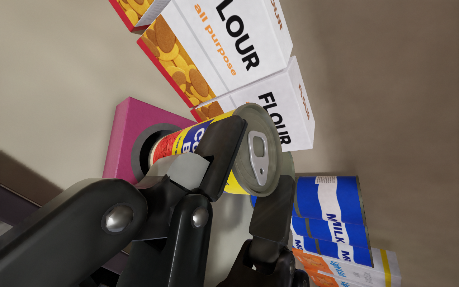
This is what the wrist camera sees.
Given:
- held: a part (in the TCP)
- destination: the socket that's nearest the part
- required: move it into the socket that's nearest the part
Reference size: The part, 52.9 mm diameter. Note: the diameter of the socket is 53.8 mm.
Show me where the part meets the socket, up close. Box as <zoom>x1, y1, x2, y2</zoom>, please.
<zoom>80, 50, 290, 260</zoom>
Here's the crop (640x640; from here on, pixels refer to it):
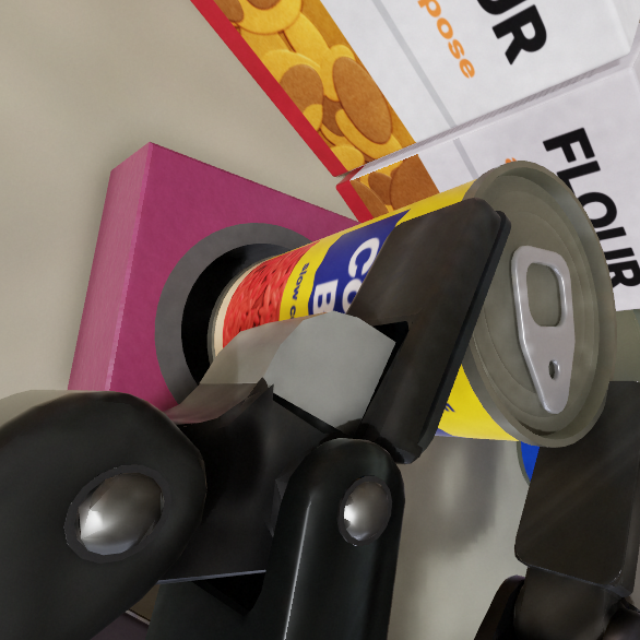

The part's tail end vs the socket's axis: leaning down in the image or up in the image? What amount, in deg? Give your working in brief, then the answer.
Leading end at (296, 339)
50 mm back along its center line: (404, 322)
If it were straight, that would be at (415, 325)
The difference has a component of 4.7 px up in the image
At about 4.07 px/mm, that's 4.7 / 4.07 = 1.2 mm
Its tail end leans asin(1.2 / 50) = 1° that way, so its leading end points down in the image
=> up, 1°

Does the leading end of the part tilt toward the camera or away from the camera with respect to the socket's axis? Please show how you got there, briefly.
If it were straight, the part would be seen about 34° from end-on
It's seen about 30° from end-on
Its tail end leans 34 - 30 = 4° toward the camera, so its leading end points away from the camera
=> away

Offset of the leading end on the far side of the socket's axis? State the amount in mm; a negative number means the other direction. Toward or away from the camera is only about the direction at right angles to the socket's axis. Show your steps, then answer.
Leading end at (296, 339), socket at (273, 330)
Gap along the axis ≈ 3.6 mm
Pushed straight in, it lands at (289, 340)
Its miss has a component of 14.6 px away from the camera
Scale that way ≈ 2.87 px/mm
Offset = 14.6 / 2.87 = 5.1 mm
=> 5.1

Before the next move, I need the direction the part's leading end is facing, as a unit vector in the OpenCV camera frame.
[-0.74, 0.15, 0.66]

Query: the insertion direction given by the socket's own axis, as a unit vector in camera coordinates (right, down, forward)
[-0.79, 0.13, 0.60]
